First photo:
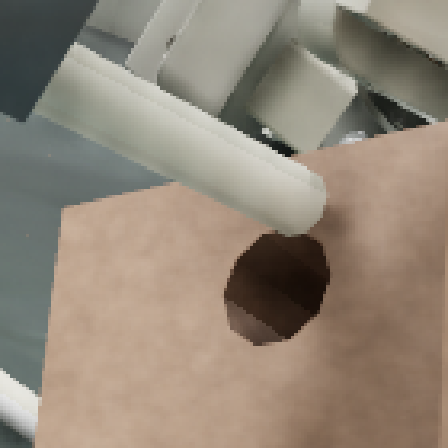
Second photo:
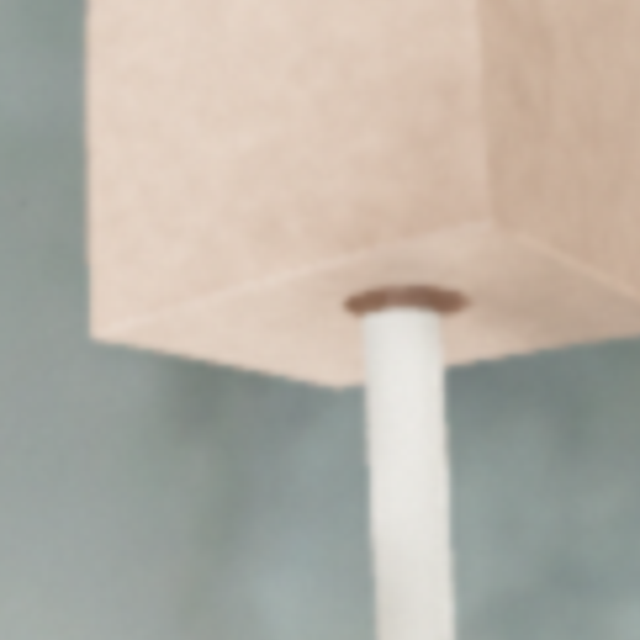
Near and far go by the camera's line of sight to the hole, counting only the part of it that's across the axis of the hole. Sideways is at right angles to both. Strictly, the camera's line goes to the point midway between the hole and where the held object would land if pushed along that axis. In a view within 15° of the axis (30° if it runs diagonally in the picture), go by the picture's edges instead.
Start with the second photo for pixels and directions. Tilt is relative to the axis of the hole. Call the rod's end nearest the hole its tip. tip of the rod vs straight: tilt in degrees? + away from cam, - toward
-7°
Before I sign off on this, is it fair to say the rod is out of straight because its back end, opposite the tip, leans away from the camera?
Yes
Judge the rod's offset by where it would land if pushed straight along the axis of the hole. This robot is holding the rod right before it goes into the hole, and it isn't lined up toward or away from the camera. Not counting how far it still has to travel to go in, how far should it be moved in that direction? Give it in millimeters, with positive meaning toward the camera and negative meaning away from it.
-6.0 mm
